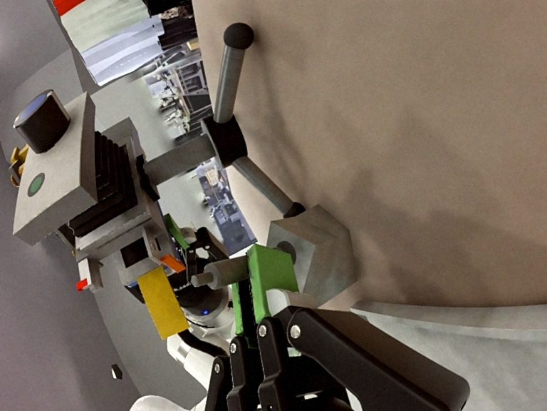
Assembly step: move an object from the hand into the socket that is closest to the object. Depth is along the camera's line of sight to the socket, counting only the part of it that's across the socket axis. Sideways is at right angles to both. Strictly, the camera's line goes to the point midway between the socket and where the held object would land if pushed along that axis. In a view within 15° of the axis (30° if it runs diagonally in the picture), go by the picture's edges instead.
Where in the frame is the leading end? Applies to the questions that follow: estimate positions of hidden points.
[286, 254]
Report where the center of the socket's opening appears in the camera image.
[285, 254]
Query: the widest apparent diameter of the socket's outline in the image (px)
28
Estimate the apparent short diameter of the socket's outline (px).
20
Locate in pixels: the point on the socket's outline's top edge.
[281, 241]
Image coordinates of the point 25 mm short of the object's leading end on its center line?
[261, 262]
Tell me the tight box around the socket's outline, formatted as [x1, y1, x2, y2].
[275, 240, 296, 267]
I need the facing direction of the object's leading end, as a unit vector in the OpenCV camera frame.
[0.60, -0.02, 0.80]
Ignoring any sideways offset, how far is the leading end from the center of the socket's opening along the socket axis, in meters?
0.002 m
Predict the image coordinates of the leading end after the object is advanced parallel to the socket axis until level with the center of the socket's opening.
[288, 253]
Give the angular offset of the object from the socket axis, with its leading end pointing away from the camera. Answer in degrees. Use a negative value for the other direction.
9
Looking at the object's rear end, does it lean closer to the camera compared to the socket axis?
yes
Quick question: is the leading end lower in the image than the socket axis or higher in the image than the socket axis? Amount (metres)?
0.000 m
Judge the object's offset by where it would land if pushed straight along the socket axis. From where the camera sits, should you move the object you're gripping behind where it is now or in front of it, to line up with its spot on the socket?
Behind
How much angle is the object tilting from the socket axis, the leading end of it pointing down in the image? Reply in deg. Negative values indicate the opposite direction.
0
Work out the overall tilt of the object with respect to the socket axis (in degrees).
9
